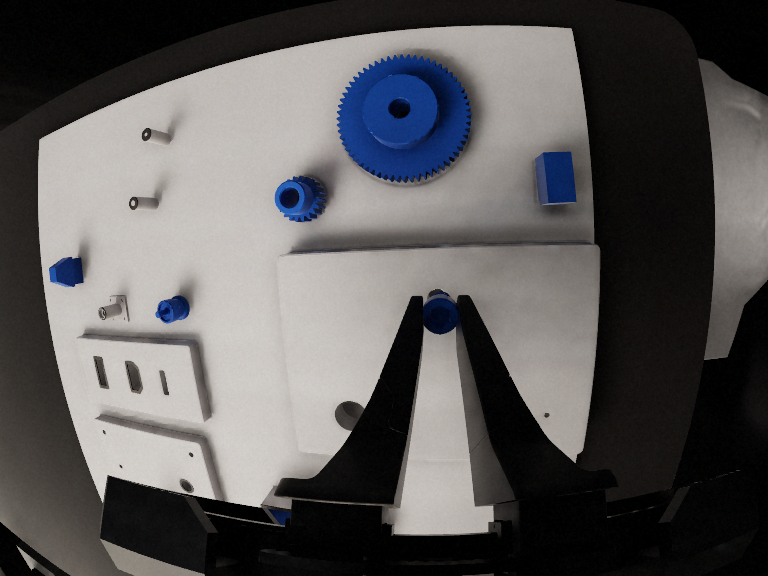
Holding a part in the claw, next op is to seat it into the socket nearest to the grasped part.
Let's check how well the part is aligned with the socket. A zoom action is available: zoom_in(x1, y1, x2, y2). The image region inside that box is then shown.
zoom_in(400, 260, 500, 360)
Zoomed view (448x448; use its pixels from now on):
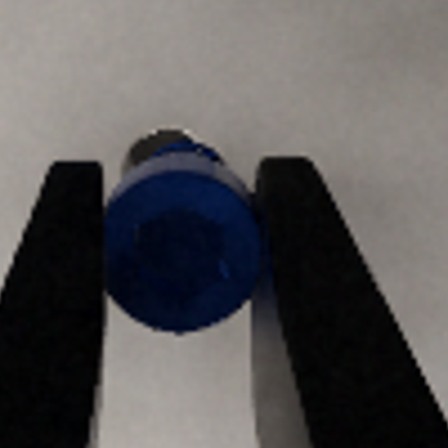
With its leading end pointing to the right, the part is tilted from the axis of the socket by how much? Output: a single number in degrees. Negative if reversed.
0
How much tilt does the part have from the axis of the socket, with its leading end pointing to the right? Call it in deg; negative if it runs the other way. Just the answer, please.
0
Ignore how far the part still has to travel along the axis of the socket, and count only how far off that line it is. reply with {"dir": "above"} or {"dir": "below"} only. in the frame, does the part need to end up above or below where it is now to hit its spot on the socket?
{"dir": "below"}
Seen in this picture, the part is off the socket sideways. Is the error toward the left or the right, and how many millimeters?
Toward the right, 2.0 mm
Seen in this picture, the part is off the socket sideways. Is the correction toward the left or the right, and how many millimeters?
Toward the left, 2.0 mm
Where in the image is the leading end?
(185, 183)
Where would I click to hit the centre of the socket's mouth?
(168, 174)
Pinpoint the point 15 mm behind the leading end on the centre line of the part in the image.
(182, 217)
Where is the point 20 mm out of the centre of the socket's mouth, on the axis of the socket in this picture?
(161, 215)
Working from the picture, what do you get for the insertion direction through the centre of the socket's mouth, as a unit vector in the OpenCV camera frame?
[0.16, -0.15, 0.98]
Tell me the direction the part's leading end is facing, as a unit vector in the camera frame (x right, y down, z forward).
[0.16, -0.16, 0.97]
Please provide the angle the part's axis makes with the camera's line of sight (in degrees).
11
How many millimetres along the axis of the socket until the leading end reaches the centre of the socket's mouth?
Can't tell exactly from nearly end-on: roughly 0 to 19 mm. A look from the side would help.
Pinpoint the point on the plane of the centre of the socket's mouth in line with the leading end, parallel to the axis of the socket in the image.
(188, 159)
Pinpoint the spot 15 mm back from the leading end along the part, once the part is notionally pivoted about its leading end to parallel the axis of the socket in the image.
(182, 217)
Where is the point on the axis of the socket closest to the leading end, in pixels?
(163, 200)
